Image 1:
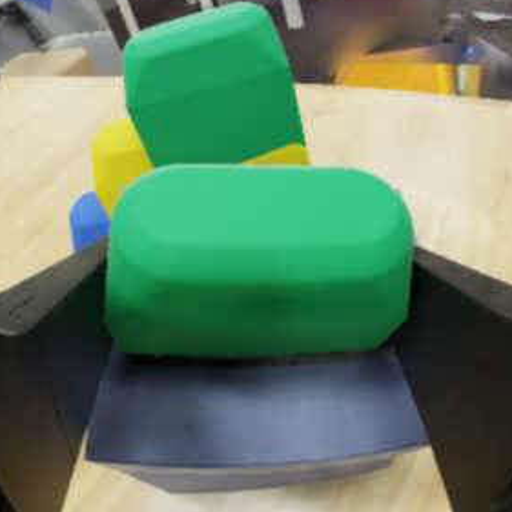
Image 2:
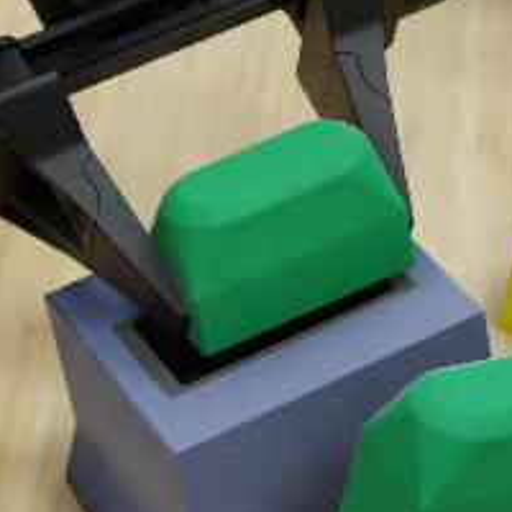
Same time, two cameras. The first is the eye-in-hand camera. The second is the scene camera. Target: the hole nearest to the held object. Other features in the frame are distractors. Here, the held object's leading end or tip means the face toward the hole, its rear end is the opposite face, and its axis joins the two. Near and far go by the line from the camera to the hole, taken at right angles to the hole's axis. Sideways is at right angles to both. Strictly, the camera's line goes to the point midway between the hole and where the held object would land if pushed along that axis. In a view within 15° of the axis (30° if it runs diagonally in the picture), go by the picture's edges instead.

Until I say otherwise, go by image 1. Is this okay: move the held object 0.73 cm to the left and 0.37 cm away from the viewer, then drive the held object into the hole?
No. That move goes the wrong way. Move the held object 0.73 cm to the right and 0.37 cm away from the viewer. Then push it straight in.
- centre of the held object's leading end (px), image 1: (250, 297)
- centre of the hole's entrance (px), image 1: (279, 299)
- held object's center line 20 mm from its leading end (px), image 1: (259, 259)
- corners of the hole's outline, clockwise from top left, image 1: (160, 246), (379, 244), (403, 345), (152, 356)
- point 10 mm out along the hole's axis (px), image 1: (286, 281)
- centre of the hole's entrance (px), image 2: (262, 306)
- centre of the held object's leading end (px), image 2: (285, 282)
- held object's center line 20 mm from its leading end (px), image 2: (273, 222)
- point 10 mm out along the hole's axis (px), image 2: (256, 277)
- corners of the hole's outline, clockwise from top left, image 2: (130, 324), (339, 229), (396, 288), (182, 386)
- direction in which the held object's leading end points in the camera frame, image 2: [0.18, 0.80, 0.58]
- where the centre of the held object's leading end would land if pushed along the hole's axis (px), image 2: (287, 292)
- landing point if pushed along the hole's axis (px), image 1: (249, 303)

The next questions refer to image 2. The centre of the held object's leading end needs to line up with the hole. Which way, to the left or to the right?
left

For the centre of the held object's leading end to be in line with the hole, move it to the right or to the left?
left
